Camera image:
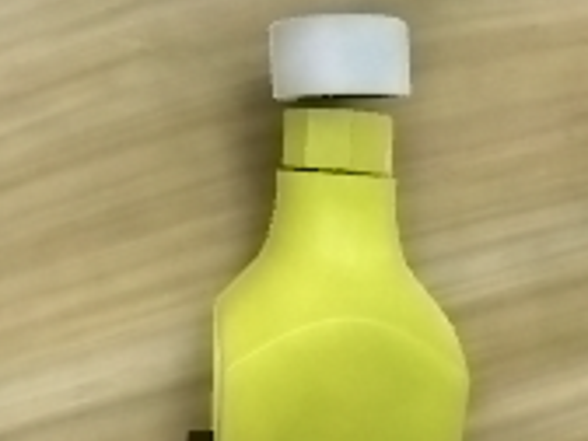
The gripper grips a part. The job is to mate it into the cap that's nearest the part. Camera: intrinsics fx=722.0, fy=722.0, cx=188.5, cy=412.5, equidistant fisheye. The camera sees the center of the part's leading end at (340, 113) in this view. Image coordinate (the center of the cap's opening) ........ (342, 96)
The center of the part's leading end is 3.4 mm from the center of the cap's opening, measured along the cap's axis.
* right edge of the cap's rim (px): (402, 95)
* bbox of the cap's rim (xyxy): [282, 93, 402, 98]
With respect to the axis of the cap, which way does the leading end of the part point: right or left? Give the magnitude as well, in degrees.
5 deg right
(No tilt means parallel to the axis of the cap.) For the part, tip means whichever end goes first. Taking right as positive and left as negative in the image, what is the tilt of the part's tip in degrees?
5°
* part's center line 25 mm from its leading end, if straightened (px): (345, 236)
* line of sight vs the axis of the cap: 88 deg
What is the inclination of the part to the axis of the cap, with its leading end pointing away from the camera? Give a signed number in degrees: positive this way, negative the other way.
4
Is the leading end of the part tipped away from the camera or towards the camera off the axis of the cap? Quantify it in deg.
4 deg away
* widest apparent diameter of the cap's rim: 120 px
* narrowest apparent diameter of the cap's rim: 4 px
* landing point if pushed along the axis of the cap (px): (339, 96)
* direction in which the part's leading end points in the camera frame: [0.02, -0.94, -0.34]
